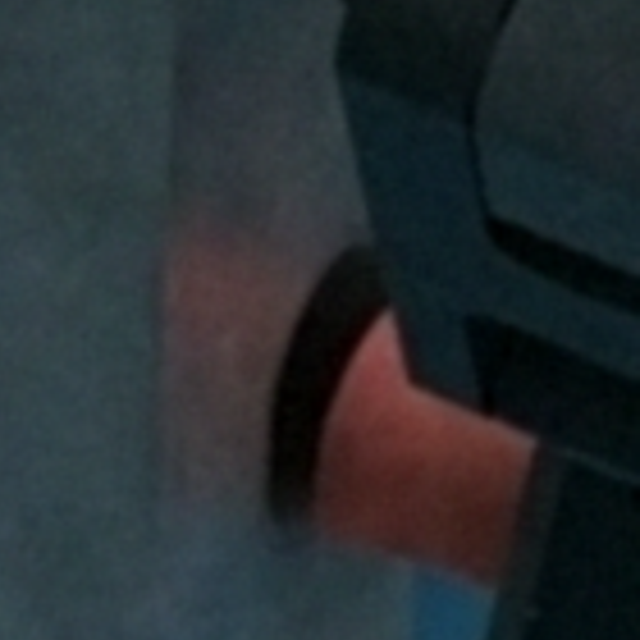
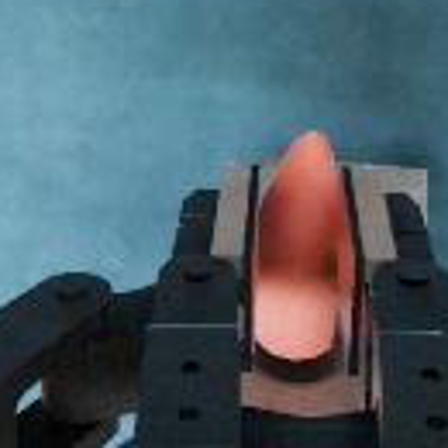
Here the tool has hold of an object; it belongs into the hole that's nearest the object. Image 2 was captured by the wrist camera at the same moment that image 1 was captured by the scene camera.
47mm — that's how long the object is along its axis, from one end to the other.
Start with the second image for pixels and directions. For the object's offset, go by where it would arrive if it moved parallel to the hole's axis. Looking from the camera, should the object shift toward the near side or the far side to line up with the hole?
Near side
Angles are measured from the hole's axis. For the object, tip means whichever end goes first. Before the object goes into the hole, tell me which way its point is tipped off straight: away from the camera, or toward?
Toward
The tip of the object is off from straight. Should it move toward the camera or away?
away
